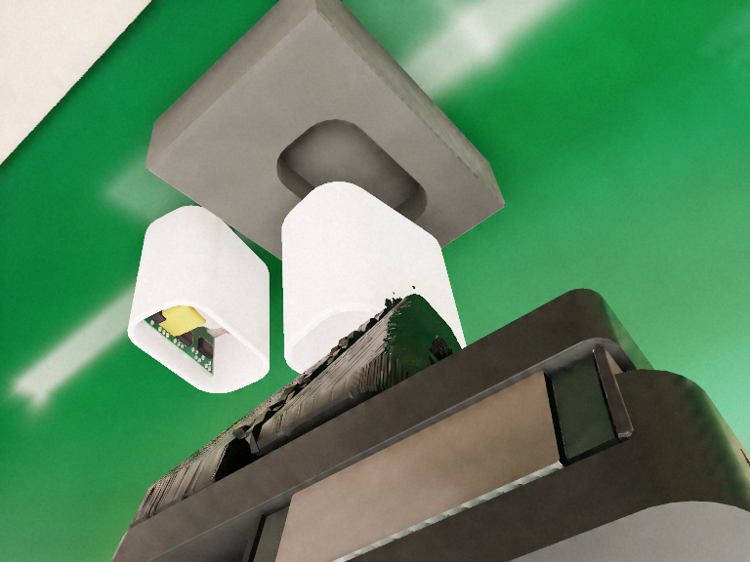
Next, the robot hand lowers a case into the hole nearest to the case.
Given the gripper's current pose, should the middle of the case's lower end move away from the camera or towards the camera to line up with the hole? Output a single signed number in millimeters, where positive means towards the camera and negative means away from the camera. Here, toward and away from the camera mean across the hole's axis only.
6
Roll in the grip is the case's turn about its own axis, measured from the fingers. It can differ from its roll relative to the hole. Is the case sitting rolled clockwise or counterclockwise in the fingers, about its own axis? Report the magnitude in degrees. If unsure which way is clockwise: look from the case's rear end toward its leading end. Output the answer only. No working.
Counterclockwise, 8.4°
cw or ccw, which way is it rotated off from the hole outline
ccw
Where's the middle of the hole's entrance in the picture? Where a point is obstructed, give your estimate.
[354, 186]
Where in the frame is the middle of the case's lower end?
[363, 240]
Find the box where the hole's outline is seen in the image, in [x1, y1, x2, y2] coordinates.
[277, 119, 426, 243]
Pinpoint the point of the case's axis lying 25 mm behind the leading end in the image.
[373, 309]
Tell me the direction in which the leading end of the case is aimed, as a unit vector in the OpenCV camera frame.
[-0.11, -0.72, 0.69]
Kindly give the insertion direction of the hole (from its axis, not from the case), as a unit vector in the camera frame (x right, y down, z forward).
[-0.11, -0.72, 0.69]
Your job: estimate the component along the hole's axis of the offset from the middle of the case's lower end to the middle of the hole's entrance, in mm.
16 mm
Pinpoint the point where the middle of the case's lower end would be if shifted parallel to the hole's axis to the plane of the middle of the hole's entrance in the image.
[357, 203]
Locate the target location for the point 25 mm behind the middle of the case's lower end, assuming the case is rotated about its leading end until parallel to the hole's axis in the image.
[373, 309]
